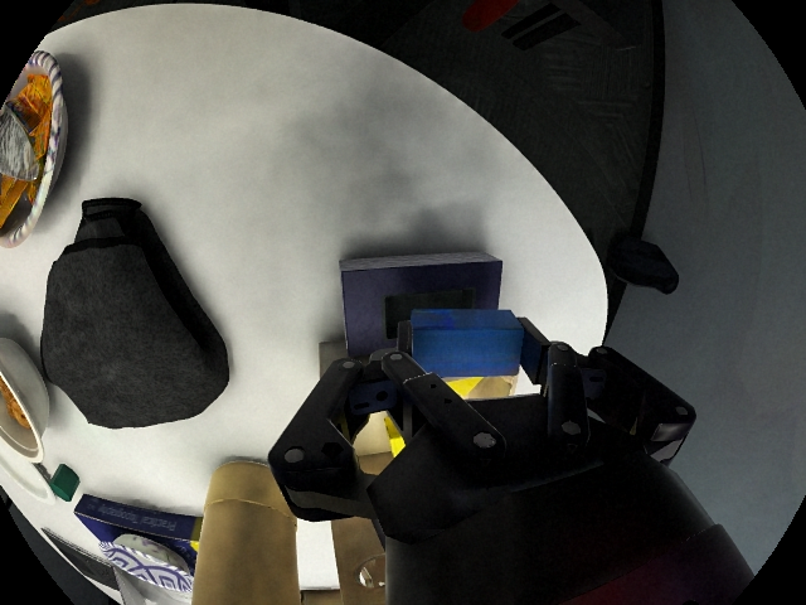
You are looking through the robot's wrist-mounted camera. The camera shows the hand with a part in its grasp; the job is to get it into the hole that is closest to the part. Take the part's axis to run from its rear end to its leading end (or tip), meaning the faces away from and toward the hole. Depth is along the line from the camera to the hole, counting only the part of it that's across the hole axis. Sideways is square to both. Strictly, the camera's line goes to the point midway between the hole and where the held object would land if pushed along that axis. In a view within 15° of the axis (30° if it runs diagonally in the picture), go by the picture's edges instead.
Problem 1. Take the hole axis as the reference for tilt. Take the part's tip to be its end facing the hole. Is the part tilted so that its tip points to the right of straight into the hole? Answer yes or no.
yes

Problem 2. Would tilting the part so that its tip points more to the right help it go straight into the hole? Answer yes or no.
no

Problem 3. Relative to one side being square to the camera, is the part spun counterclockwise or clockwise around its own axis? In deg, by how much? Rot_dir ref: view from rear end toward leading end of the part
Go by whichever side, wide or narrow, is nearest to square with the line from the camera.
17° clockwise

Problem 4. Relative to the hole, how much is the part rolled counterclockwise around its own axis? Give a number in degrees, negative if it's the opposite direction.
0

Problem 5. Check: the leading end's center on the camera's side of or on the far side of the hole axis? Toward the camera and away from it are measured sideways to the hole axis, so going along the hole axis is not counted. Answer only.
far side

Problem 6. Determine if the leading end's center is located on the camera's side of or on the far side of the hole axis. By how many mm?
8 mm to the far side

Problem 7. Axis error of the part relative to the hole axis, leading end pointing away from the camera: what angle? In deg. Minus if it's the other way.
13
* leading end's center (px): (461, 331)
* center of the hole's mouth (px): (430, 314)
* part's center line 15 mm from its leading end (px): (464, 343)
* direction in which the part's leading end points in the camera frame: [0.06, -0.34, 0.94]
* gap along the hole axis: 27 mm
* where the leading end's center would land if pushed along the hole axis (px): (445, 314)
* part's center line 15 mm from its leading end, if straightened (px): (472, 343)
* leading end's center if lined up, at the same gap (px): (445, 331)
